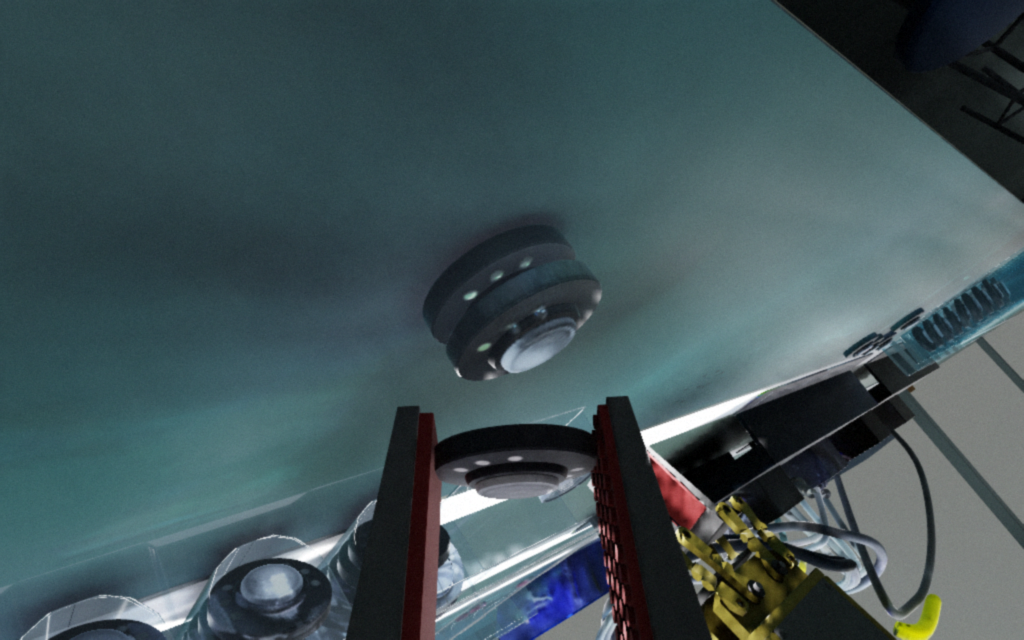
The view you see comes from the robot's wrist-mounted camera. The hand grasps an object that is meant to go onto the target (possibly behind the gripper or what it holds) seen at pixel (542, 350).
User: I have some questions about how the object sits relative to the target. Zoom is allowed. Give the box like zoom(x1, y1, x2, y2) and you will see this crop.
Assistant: zoom(380, 250, 720, 590)
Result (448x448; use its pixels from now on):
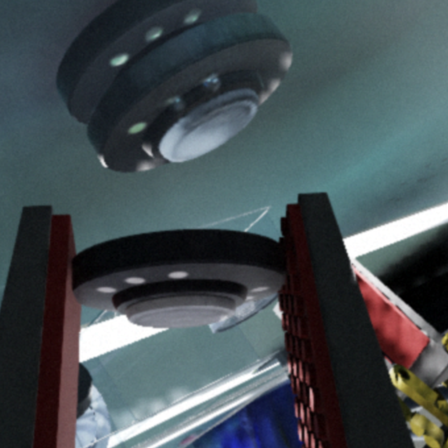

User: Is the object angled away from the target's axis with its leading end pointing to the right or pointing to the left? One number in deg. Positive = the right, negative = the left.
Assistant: 26

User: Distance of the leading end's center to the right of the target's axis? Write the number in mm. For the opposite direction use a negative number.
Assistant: -16.0

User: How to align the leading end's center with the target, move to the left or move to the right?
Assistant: right

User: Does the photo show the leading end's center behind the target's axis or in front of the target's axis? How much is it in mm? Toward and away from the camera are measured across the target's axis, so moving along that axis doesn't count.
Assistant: 12.0 mm behind

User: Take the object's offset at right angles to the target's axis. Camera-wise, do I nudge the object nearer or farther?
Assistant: nearer
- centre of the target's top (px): (214, 131)
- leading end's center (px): (177, 259)
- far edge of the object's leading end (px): (193, 283)
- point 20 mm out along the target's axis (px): (280, 237)
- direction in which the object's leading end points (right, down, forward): [-0.06, -0.90, 0.42]
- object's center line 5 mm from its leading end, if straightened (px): (192, 285)
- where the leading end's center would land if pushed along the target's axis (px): (143, 200)
